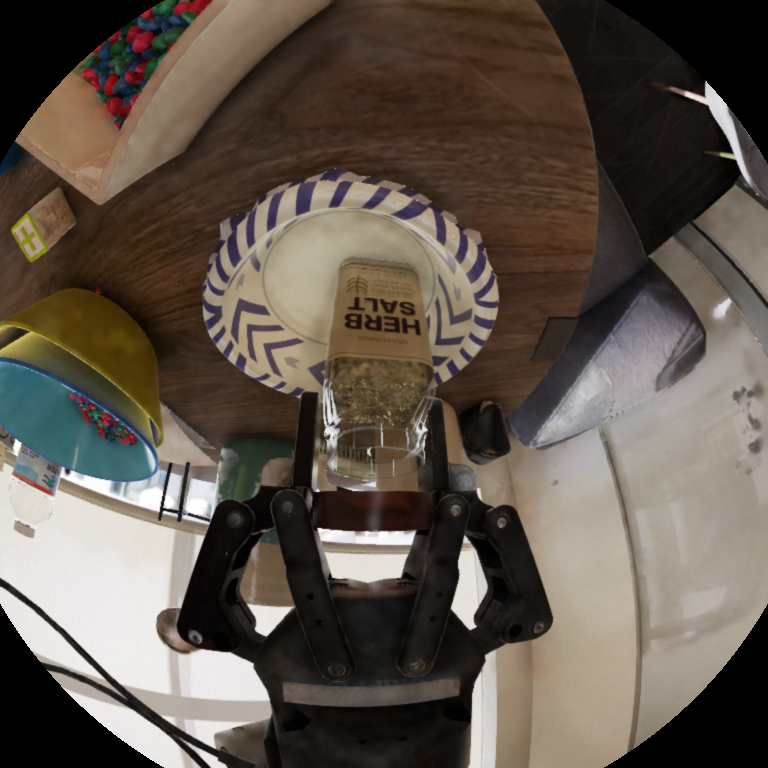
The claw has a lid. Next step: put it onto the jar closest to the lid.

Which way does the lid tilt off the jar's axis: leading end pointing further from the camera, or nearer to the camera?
Nearer
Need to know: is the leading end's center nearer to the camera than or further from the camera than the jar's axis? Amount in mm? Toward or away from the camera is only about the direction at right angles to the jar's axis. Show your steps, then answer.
Leading end at (372, 494), jar at (376, 465)
Gap along the axis ≈ 11.8 mm
Pushed straight on, it lands at (371, 464)
Its miss has a component of 0.6 px nearer to the camera
Scale that way ≈ 0.88 px/mm
Offset = 0.6 / 0.88 = 0.7 mm
Answer: Nearer, 0.7 mm
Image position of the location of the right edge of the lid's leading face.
(431, 493)
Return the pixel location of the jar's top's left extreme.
(327, 464)
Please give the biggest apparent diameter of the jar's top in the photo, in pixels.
98 px
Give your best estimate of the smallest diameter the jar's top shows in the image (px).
33 px
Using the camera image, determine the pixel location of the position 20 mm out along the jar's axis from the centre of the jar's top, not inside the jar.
(377, 517)
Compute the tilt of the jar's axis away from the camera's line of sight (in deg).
71 degrees
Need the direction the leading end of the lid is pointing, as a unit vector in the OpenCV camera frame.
[0.00, -0.91, 0.41]
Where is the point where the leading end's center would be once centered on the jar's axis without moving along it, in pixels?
(377, 495)
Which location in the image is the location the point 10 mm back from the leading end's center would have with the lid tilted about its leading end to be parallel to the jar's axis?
(372, 521)
